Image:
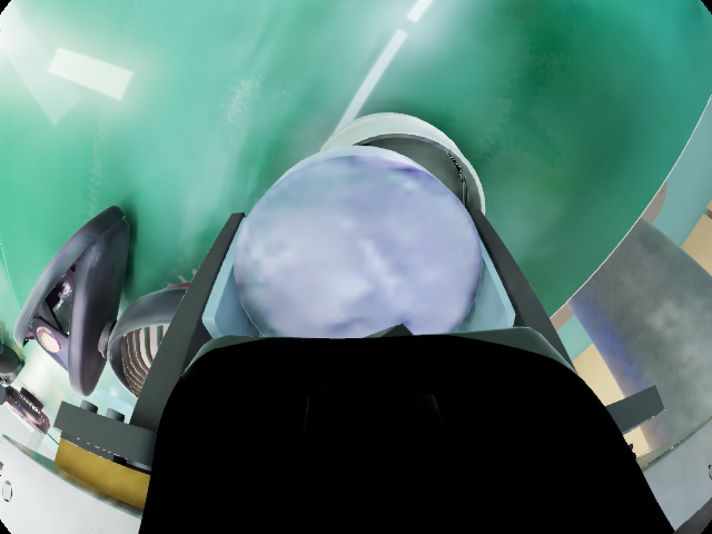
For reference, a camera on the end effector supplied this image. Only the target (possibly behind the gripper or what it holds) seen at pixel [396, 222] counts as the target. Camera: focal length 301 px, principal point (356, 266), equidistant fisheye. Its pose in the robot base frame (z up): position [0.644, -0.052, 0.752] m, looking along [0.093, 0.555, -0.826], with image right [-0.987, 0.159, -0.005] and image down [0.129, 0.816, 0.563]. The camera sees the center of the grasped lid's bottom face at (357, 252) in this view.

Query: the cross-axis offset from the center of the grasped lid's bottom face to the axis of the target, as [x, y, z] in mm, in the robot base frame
[-13.0, -3.9, 0.0]
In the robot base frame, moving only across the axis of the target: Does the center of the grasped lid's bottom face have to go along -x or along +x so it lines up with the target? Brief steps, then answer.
Move right ≈ 12.9 mm, along [-1.00, 0.02, 0.00]
Move to the far side ≈ -4.2 mm, along [0.02, 1.00, 0.00]
x: 12.9 × -1.0 + -4.2 × 0.02 = -13.0 mm
Answer: -x
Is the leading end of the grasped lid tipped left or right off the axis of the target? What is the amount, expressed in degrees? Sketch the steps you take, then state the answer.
Leading end at (357, 252)
20 mm back along its center line: (359, 289)
If it were straight, that would be at (357, 295)
The difference has a component of 3.3 px right
At about 4.16 px/mm, that's 3.3 / 4.16 = 0.8 mm
Its rear end leans asin(0.8 / 20) = 2° that way, so its leading end points left
Answer: 2° left
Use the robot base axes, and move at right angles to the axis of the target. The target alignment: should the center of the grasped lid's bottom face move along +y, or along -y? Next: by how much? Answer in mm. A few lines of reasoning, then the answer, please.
Move right ≈ 12.9 mm, along [-1.00, 0.02, 0.00]
Move to the far side ≈ -4.2 mm, along [0.02, 1.00, 0.00]
y: 12.9 × 0.02 + -4.2 × 1.0 = -3.9 mm
Answer: 3.9 mm -y
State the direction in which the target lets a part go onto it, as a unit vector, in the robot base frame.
[0.00, 0.00, -1.00]
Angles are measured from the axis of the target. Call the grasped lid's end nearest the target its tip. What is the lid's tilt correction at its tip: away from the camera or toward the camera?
The tip needs 4° toward the camera.
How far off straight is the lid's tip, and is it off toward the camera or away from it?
4°, away from the camera
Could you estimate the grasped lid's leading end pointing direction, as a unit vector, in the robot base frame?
[0.04, 0.08, -1.00]
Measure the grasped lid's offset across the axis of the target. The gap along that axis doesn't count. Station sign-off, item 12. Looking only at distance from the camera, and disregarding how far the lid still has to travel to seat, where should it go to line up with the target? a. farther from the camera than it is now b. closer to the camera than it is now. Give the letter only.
b
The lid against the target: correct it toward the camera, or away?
toward the camera
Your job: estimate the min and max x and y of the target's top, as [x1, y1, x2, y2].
[303, 128, 484, 295]
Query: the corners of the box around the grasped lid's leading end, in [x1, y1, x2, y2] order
[254, 146, 458, 331]
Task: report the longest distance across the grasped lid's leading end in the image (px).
204
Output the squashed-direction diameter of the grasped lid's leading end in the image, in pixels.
184
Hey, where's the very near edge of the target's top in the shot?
(387, 128)
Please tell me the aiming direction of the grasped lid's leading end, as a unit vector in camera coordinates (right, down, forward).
[-0.02, -0.49, 0.87]
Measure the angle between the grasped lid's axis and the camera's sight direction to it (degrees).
27
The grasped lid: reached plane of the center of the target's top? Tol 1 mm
no
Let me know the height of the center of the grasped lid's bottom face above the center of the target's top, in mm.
7.8
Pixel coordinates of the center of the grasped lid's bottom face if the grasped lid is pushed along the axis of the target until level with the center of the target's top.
(357, 239)
